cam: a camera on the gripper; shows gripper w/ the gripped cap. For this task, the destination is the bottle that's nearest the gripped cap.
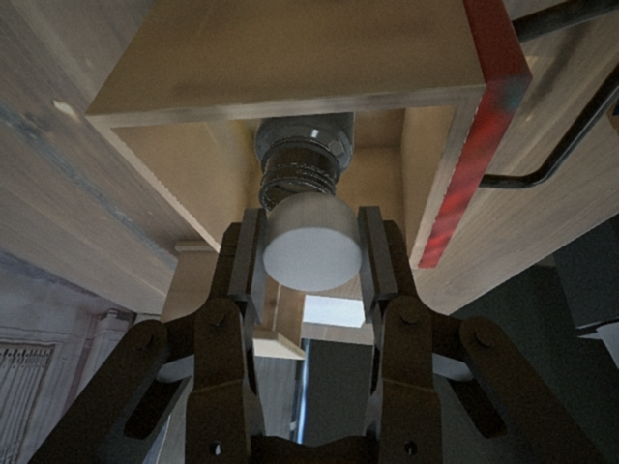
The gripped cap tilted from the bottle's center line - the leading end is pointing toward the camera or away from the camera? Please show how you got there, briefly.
Leading end at (312, 228)
10 mm back along its center line: (312, 246)
If it were straight, that would be at (309, 250)
The difference has a component of 3.4 px toward the camera
At about 1.1 px/mm, that's 3.4 / 1.1 = 3.1 mm
Its rear end leans asin(3.1 / 10) = 18° that way, so its leading end points away from the camera
Answer: Away
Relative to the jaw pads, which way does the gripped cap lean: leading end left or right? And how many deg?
0°
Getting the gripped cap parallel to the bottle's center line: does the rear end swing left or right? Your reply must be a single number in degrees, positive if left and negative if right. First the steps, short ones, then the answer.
Leading end at (312, 228)
10 mm back along its center line: (312, 246)
If it were straight, that would be at (309, 250)
The difference has a component of 1.7 px right
At about 2.58 px/mm, that's 1.7 / 2.58 = 0.7 mm
Its rear end leans asin(0.7 / 10) = 4° that way, so its leading end points left
Answer: 4
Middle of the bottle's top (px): (296, 204)
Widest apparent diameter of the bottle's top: 77 px
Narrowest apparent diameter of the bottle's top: 42 px
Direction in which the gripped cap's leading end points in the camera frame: [0.00, -0.70, 0.72]
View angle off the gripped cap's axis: 44°
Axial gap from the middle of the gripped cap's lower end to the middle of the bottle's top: 10.9 mm
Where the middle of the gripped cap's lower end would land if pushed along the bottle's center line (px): (314, 205)
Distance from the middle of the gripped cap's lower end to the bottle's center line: 7.9 mm
